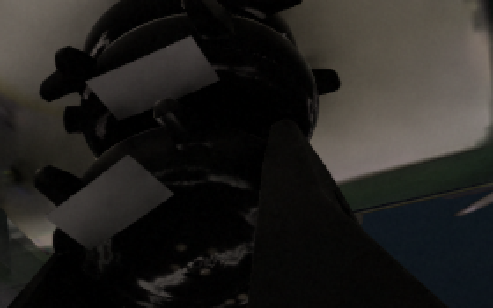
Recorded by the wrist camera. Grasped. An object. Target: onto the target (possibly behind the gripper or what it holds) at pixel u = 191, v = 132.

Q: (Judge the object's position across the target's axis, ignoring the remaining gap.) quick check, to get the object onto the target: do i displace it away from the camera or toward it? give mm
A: toward the camera, 12.4 mm
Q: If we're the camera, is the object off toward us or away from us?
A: away from us
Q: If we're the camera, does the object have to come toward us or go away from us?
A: toward us
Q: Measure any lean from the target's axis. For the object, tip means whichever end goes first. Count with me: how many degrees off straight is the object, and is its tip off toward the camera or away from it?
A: 12 degrees, away from the camera.
